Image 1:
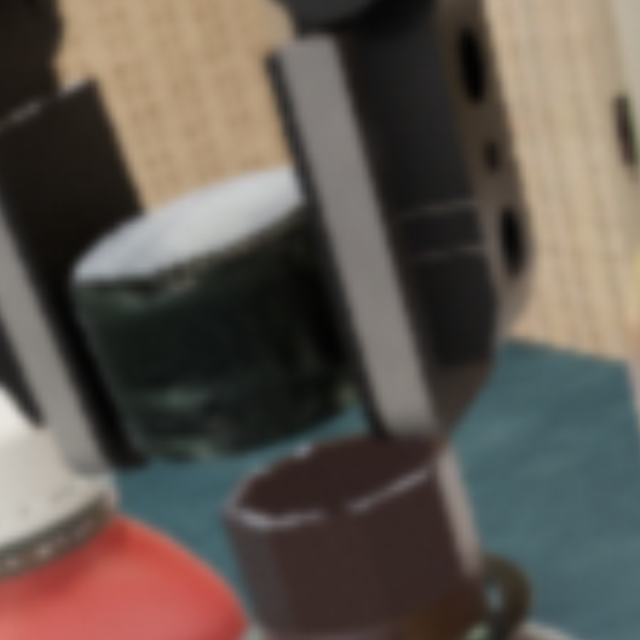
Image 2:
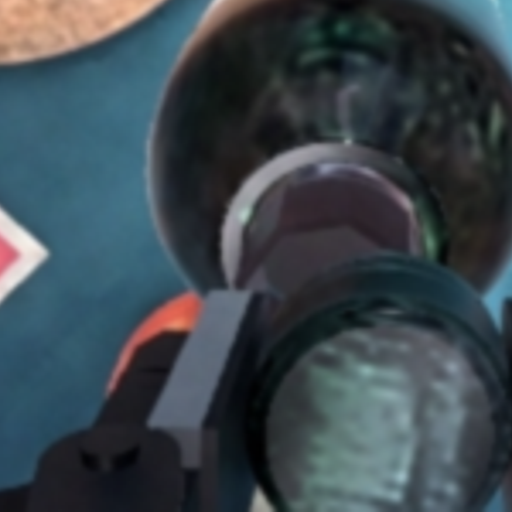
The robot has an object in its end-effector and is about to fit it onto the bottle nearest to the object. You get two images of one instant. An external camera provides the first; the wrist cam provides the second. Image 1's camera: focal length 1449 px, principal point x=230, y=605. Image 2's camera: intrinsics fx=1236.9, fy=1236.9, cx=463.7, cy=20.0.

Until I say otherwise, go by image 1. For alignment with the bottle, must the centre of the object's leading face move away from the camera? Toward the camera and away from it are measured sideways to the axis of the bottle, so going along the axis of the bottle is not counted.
No

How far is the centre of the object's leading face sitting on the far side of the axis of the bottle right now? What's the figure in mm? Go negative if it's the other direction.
+7.2

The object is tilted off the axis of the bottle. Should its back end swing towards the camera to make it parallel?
No

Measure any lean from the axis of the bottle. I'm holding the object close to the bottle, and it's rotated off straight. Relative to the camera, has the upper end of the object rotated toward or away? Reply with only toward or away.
toward
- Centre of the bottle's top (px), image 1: x=334, y=473
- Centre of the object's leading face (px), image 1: x=265, y=391
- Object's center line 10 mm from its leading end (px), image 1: x=232, y=302
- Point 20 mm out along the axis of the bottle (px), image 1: x=276, y=282
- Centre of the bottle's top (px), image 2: x=328, y=303
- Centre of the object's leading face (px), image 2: x=383, y=367
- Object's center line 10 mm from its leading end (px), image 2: x=382, y=401
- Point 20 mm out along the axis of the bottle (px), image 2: x=318, y=384
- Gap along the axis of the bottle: 8.3 mm
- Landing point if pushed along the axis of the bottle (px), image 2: x=383, y=335
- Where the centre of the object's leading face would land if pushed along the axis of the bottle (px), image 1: x=288, y=464
